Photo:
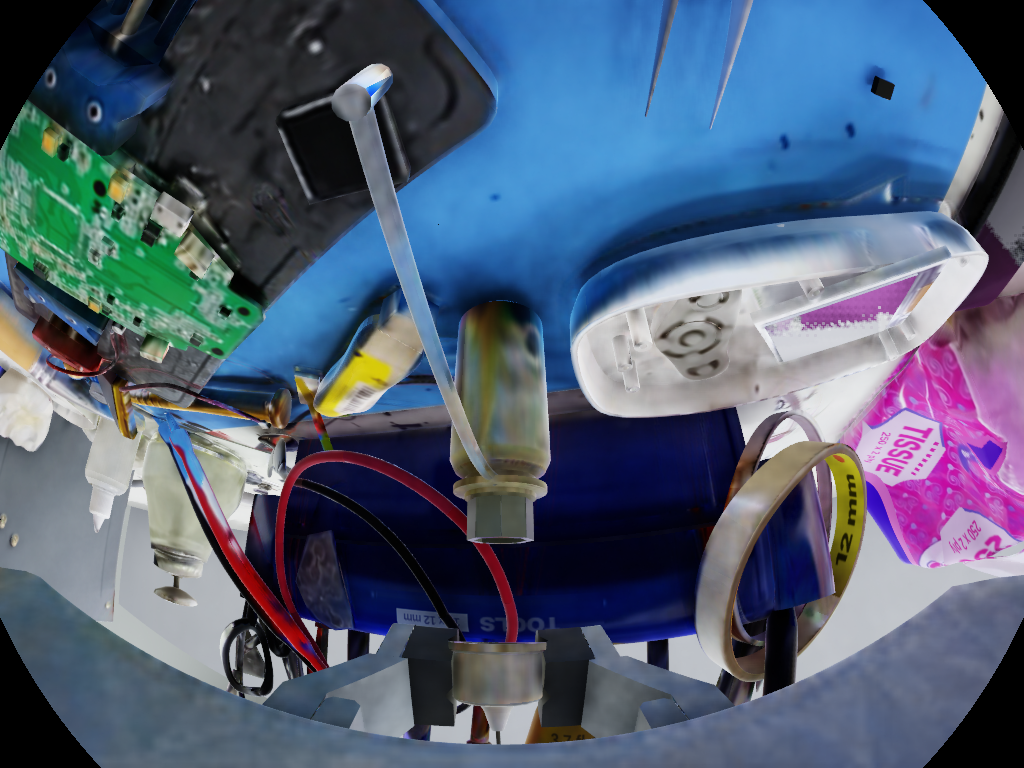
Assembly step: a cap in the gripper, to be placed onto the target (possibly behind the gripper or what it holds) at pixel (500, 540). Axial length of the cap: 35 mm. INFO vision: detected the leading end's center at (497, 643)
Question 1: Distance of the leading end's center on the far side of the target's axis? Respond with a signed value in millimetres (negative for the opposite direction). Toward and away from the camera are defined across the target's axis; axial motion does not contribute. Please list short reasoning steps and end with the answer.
Leading end at (497, 643), target at (500, 540)
Gap along the axis ≈ 21.9 mm
Pushed straight on, it lands at (496, 541)
Its miss has a component of 1.0 px farther from the camera
Scale that way ≈ 0.53 px/mm
Offset = 1.0 / 0.53 = 1.9 mm
Final answer: 1.9
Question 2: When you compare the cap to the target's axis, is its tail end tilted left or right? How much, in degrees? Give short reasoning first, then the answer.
Leading end at (497, 643)
20 mm back along its center line: (497, 733)
If it were straight, that would be at (498, 729)
The difference has a component of 1.1 px left
At about 5.06 px/mm, that's 1.1 / 5.06 = 0.2 mm
Its tail end leans asin(0.2 / 20) = 1° that way, so its leading end points right
Final answer: 1° left
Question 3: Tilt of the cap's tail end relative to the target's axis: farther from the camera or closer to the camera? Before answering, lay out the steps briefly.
If it were straight, the cap would be seen about 99° from end-on
It's seen about 91° from end-on
Its tail end leans 99 - 91 = 8° closer to the camera, so its leading end points farther from the camera
Final answer: closer
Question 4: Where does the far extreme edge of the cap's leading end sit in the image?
(497, 642)
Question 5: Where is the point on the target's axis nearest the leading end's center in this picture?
(501, 644)
